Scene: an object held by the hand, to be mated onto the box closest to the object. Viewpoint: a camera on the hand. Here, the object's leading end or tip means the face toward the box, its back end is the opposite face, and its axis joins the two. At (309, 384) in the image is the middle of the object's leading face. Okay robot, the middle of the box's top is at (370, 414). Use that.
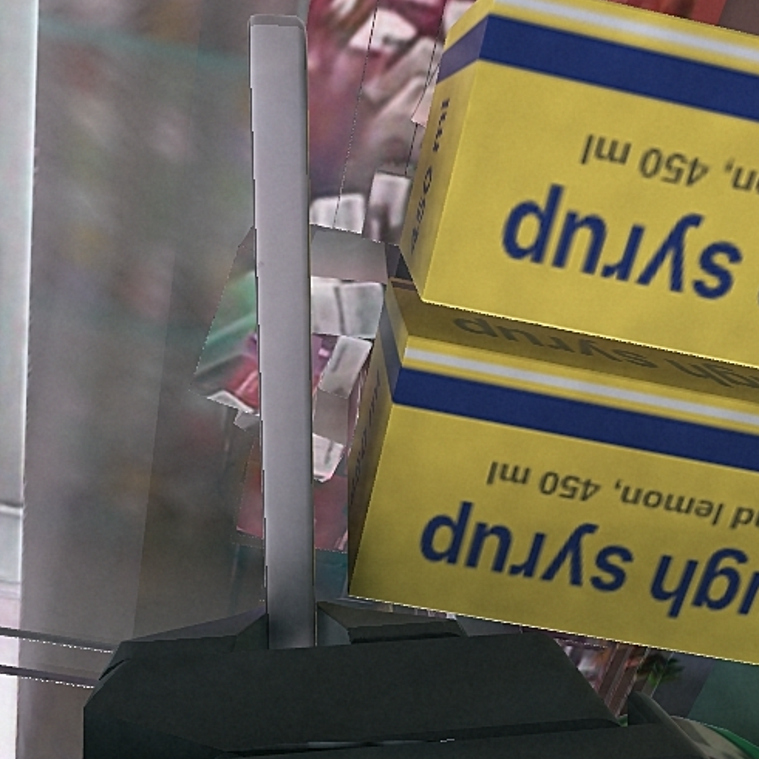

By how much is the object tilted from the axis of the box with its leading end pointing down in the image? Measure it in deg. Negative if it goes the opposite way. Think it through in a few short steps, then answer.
Leading end at (309, 384)
10 mm back along its center line: (271, 386)
If it were straight, that would be at (271, 377)
The difference has a component of 8.3 px down in the image
At about 3.87 px/mm, that's 8.3 / 3.87 = 2.1 mm
Its back end leans asin(2.1 / 10) = 12° that way, so its leading end points up in the image
=> -12
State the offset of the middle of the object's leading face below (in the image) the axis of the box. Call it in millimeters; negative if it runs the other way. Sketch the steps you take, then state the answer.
Leading end at (309, 384), box at (370, 414)
Gap along the axis ≈ 18.6 mm
Pushed straight on, it lands at (378, 397)
Its miss has a component of 18.1 px up in the image
Scale that way ≈ 3.7 px/mm
Offset = 18.1 / 3.7 = 4.9 mm
=> -4.9
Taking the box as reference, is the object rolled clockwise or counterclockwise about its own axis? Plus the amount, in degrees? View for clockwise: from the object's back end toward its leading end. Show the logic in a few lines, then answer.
Across its leading end, its midline runs from (304, 47) to (313, 658)
Matched to the box, that would run from (304, 45) to (313, 649)
So it's rolled about 3° counterclockwise
=> Counterclockwise, 3°
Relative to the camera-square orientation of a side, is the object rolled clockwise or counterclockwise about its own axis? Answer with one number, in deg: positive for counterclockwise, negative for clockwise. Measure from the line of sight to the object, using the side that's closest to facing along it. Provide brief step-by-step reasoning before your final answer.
Across its leading end, its midline runs from (304, 47) to (313, 658)
Square to the camera, that would run from (302, 80) to (317, 716)
So it's rolled about 18° clockwise
=> -18
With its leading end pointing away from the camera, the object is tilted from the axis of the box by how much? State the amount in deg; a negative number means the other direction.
+1
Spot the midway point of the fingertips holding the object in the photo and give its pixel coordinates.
(295, 628)
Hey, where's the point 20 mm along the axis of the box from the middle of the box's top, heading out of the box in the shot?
(300, 401)
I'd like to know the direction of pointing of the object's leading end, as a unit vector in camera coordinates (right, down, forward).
[1.00, -0.02, 0.10]
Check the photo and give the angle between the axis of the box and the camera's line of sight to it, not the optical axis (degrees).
84°
